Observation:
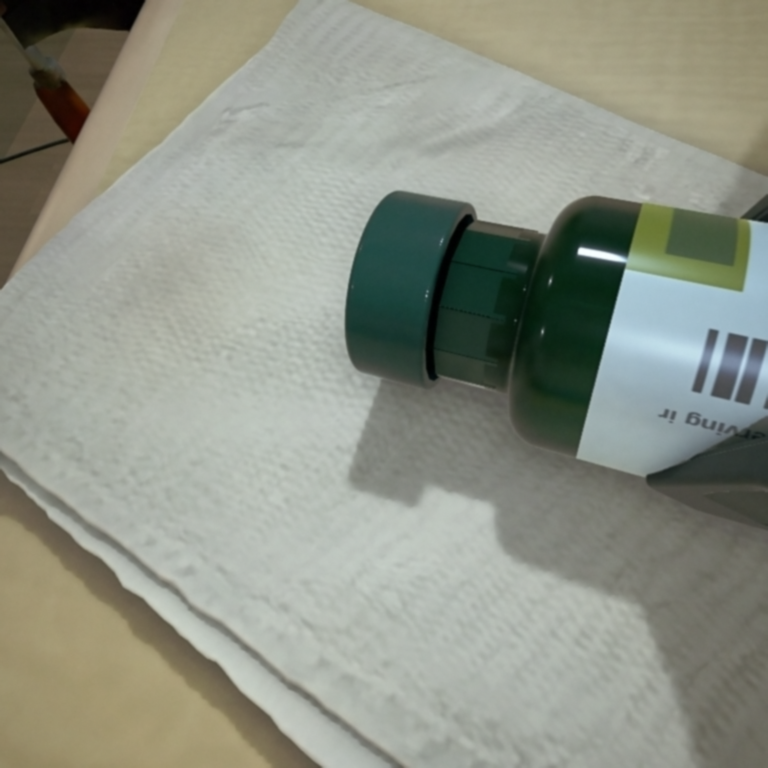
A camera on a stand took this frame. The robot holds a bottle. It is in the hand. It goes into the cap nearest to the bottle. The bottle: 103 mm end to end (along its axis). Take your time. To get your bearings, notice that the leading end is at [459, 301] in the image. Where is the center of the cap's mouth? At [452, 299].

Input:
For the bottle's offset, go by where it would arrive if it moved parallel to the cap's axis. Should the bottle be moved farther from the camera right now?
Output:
No
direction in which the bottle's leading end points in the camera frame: [-0.93, -0.24, 0.28]
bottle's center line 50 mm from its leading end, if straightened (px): [716, 355]
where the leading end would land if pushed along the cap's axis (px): [454, 300]
